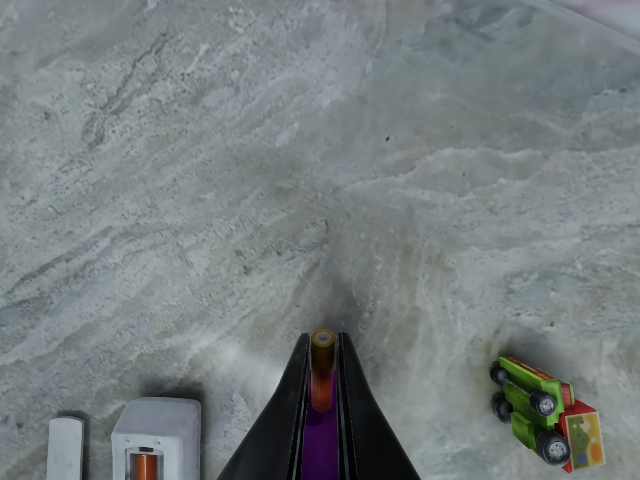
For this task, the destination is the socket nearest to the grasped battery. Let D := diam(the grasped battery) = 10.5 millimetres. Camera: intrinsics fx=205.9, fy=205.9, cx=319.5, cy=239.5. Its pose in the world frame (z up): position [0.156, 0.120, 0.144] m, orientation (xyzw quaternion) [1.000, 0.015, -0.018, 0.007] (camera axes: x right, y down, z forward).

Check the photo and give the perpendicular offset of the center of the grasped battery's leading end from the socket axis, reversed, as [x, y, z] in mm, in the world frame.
[-4.1, -0.7, 3.0]
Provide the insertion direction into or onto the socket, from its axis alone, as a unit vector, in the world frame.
[0.00, -0.97, -0.22]
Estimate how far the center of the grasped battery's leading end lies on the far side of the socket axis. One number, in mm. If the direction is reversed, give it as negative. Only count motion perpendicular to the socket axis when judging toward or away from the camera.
3.0
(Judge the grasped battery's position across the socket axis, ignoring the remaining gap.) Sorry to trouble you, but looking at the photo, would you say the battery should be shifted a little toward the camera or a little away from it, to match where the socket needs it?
toward
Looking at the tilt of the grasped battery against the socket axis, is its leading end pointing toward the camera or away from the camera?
Away
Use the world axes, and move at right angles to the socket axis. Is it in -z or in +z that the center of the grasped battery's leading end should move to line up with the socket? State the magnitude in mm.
3.0 mm +z
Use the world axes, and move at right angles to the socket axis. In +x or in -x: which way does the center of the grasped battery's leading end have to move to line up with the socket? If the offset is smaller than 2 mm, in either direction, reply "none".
-x
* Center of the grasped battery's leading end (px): x=321, y=402
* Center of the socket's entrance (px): x=313, y=411
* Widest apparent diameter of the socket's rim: 28 px
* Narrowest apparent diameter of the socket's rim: 26 px
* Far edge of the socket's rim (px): x=313, y=398
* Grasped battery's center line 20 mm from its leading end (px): x=322, y=374
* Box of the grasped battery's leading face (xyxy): [311, 391, 331, 414]
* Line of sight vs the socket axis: 36°
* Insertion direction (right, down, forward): [-0.02, 0.97, 0.24]
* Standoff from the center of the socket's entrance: 2.3 mm
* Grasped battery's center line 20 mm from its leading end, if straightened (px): x=322, y=370
